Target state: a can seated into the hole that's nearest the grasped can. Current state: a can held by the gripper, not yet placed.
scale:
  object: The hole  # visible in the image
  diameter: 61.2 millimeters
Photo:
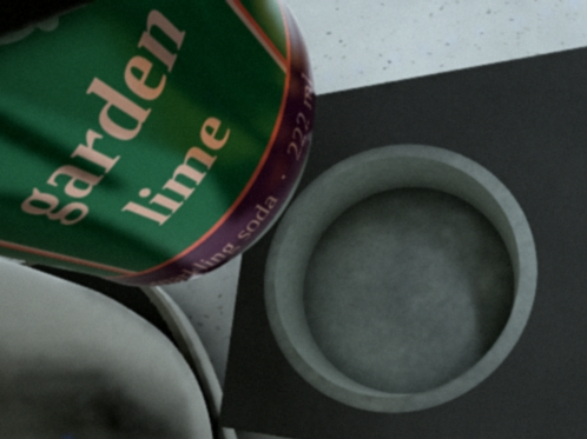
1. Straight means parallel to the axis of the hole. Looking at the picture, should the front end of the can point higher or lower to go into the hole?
lower

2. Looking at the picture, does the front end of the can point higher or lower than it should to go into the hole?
higher

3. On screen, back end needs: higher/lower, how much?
Higher, 5°

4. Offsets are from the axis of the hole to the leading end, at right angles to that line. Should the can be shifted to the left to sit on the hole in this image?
No

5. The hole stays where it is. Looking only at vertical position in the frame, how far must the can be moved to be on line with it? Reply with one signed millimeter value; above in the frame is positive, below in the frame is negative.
-18.4 mm

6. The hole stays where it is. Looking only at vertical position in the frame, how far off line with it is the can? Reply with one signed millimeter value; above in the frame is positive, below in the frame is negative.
+18.4 mm

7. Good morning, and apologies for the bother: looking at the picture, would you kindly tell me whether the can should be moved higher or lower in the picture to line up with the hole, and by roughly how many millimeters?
Lower, by 18.4 mm
